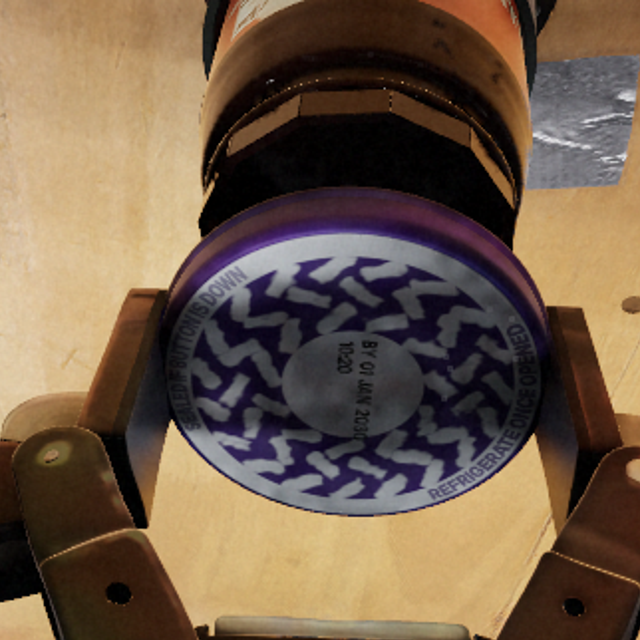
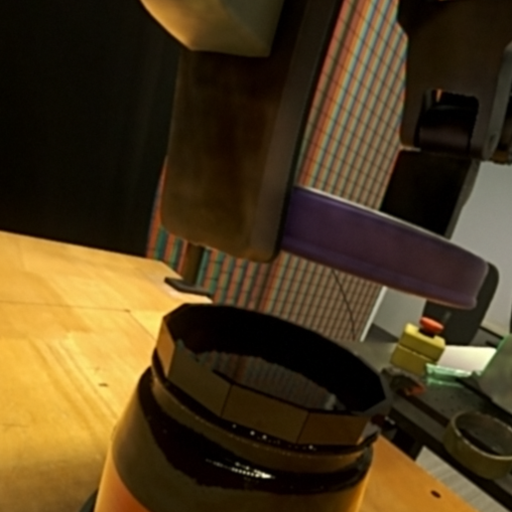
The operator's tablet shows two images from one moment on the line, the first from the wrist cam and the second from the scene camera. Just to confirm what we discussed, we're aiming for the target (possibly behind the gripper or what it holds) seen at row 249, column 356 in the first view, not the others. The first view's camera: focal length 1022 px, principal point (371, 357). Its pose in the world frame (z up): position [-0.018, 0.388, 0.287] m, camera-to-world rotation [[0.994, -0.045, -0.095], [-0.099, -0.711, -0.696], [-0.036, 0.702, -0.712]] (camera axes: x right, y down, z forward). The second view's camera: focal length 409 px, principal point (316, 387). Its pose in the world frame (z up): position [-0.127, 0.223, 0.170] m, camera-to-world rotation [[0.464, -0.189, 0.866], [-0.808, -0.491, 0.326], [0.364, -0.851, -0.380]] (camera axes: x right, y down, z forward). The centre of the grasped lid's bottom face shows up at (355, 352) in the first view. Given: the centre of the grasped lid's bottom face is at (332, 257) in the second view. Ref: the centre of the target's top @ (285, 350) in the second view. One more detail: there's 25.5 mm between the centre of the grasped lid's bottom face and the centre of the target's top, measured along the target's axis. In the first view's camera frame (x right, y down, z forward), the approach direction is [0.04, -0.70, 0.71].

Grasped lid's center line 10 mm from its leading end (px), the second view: (346, 213)
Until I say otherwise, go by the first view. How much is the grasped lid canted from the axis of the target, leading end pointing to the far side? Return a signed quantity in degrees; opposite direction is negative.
4.3
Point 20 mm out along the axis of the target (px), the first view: (351, 321)
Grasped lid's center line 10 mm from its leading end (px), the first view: (352, 391)
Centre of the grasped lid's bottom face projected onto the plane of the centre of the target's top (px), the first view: (361, 259)
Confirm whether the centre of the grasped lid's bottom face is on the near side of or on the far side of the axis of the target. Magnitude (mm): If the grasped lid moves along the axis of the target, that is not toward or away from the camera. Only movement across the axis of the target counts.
2 mm to the far side
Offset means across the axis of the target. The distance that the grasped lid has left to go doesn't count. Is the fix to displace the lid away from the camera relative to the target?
No
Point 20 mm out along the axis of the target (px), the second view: (313, 276)
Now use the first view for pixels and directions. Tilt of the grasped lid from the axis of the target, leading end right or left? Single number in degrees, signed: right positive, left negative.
0.0
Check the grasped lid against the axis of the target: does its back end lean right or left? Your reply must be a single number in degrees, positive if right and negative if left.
0.0
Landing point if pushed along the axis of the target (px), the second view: (294, 354)
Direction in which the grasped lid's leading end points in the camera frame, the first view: [0.03, -0.65, 0.76]
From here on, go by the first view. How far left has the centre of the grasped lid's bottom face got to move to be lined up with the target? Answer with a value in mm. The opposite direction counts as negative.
1
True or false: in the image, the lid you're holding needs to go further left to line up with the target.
True
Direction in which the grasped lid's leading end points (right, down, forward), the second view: [-0.31, 0.89, 0.34]
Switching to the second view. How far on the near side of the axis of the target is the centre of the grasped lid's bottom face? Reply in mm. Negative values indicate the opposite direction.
1
